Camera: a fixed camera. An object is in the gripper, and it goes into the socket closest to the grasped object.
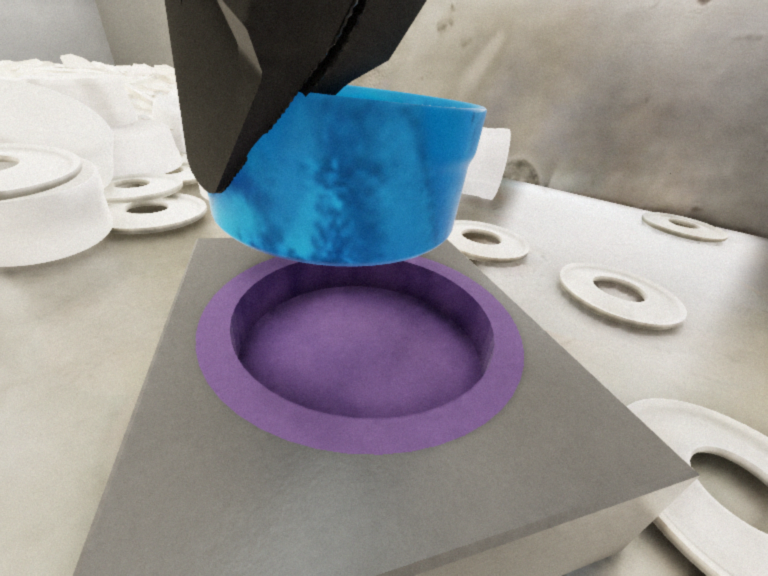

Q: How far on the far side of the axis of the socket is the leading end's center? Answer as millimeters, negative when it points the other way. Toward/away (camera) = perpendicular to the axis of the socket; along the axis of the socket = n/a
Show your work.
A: Leading end at (338, 217), socket at (366, 311)
Gap along the axis ≈ 17.5 mm
Pushed straight in, it lands at (336, 277)
Its miss has a component of 32.0 px further from the camera
Scale that way ≈ 2.08 px/mm
Offset = 32.0 / 2.08 = 15.4 mm
So: 15.4
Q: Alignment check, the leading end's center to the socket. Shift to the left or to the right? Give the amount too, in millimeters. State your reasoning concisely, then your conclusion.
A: Leading end at (338, 217), socket at (366, 311)
Gap along the axis ≈ 17.5 mm
Pushed straight in, it lands at (336, 277)
Its miss has a component of 32.2 px to the left
Scale that way ≈ 3.86 px/mm
Offset = 32.2 / 3.86 = 8.3 mm
So: 8.3 mm right
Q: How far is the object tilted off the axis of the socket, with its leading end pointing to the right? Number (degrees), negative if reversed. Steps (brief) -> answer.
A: Leading end at (338, 217)
20 mm back along its center line: (341, 130)
If it were straight, that would be at (340, 130)
The difference has a component of 0.8 px to the right
At about 4.57 px/mm, that's 0.8 / 4.57 = 0.2 mm
Its upper end leans asin(0.2 / 20) = 1° that way, so its leading end points to the left
So: -1
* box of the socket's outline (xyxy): [229, 254, 493, 418]
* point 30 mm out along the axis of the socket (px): (377, 187)
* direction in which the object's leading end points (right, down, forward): [-0.11, 0.85, 0.52]
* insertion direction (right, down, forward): [-0.10, 0.85, 0.52]
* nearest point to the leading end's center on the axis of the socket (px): (372, 245)
